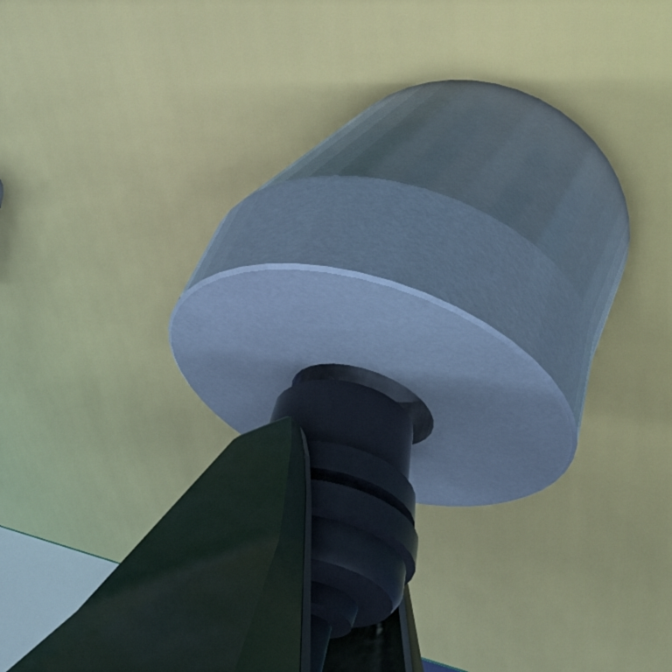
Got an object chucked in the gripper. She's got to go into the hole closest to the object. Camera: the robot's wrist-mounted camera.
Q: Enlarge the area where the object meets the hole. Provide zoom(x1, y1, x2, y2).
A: zoom(220, 240, 600, 620)
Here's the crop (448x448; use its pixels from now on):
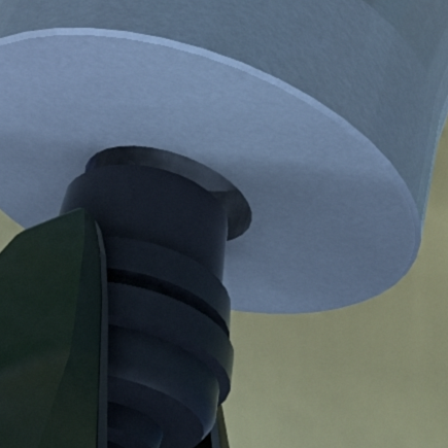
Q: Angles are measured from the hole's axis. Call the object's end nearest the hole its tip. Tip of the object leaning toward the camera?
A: No
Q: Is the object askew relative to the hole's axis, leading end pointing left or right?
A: Left
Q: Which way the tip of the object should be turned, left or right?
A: It should be turned to the right.
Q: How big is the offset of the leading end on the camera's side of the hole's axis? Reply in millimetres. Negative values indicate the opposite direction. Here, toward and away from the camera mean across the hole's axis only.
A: 0
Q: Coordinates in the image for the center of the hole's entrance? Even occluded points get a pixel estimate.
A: (166, 197)
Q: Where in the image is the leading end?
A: (144, 215)
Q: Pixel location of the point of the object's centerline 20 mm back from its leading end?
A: (123, 320)
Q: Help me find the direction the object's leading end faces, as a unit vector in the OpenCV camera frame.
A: [0.17, -0.76, 0.63]
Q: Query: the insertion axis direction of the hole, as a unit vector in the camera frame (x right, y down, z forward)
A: [0.31, -0.79, 0.54]
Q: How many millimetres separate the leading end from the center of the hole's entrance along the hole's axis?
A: 5 mm
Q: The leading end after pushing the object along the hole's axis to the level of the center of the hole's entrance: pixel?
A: (153, 192)
